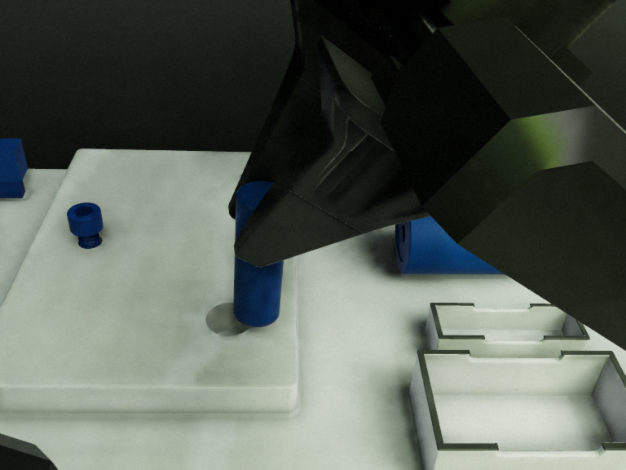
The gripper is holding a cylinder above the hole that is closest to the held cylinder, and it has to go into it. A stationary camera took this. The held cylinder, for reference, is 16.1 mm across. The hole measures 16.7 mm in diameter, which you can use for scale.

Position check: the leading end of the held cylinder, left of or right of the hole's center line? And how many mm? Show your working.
Leading end at (256, 312), hole at (229, 318)
Gap along the axis ≈ 4.5 mm
Pushed straight in, it lands at (256, 321)
Its miss has a component of 26.5 px right
Scale that way ≈ 2.85 px/mm
Offset = 26.5 / 2.85 = 9.3 mm
So: right, 9.3 mm
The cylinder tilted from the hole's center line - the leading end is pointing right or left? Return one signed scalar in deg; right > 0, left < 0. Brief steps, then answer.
Leading end at (256, 312)
30 mm back along its center line: (260, 243)
If it were straight, that would be at (255, 243)
The difference has a component of 4.3 px right
At about 3.11 px/mm, that's 4.3 / 3.11 = 1.4 mm
Its back end leans asin(1.4 / 30) = 3° that way, so its leading end points left
So: -3
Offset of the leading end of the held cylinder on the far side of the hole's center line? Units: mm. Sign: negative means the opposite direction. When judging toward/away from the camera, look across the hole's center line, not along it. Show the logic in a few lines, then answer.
Leading end at (256, 312), hole at (229, 318)
Gap along the axis ≈ 4.5 mm
Pushed straight in, it lands at (256, 321)
Its miss has a component of 4.1 px towards the camera
Scale that way ≈ 1.97 px/mm
Offset = 4.1 / 1.97 = 2.1 mm
So: -2.1
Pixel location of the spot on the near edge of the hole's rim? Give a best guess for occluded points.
(229, 335)
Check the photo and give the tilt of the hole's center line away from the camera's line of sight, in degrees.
47°
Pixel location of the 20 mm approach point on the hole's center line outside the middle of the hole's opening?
(228, 274)
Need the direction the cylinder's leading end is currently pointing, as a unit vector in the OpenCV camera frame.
[-0.09, 0.80, 0.60]
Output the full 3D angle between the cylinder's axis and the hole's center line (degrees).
3°
